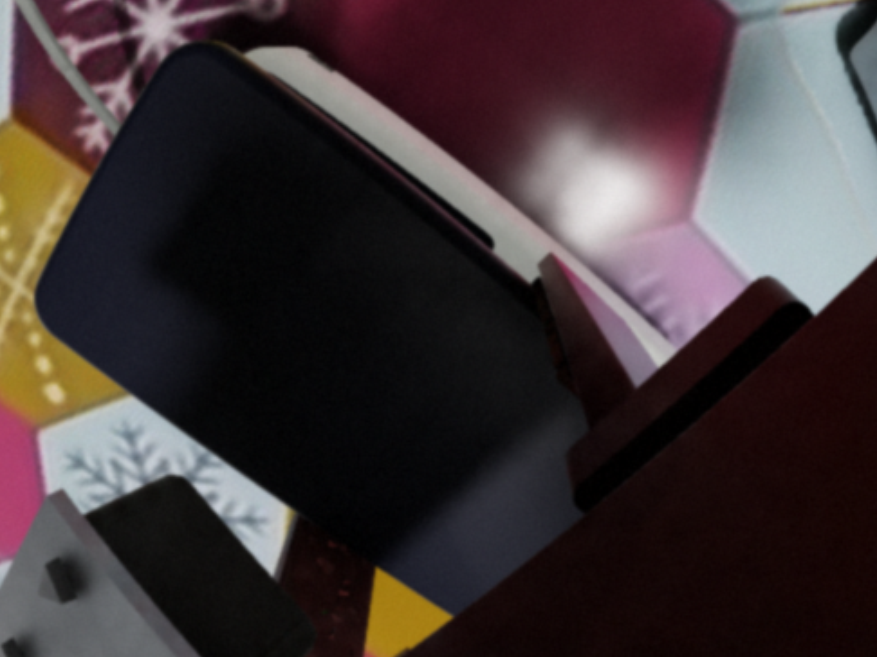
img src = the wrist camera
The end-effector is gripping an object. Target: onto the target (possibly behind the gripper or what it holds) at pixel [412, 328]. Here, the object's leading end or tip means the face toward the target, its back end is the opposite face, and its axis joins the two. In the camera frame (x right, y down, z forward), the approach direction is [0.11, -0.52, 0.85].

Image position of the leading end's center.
(389, 386)
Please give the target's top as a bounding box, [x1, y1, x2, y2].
[122, 47, 703, 554]
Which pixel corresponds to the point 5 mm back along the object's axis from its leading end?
(386, 397)
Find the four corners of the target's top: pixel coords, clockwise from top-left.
(250, 47), (703, 408), (537, 554), (122, 261)
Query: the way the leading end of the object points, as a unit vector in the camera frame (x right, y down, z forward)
[0.08, -0.51, 0.86]
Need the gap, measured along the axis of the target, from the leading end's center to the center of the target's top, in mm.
25.7 mm
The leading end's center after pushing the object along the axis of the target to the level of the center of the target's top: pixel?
(404, 338)
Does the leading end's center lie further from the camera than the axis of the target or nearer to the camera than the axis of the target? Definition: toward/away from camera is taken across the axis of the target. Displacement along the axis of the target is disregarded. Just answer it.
further
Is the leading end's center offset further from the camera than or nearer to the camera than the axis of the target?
further
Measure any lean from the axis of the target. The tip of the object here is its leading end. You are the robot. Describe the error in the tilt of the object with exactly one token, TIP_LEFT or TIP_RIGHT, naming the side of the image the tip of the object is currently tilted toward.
TIP_LEFT
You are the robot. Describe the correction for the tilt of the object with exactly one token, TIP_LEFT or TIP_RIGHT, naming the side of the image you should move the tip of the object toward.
TIP_RIGHT
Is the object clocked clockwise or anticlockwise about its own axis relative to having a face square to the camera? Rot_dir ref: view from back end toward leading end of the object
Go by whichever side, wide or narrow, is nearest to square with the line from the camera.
clockwise
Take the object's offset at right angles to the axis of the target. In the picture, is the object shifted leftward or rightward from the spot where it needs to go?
It's shifted leftward.
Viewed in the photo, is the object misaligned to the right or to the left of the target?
Left
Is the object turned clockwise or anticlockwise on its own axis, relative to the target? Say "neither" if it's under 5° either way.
neither
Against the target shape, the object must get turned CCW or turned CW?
CCW
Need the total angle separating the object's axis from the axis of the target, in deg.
2°
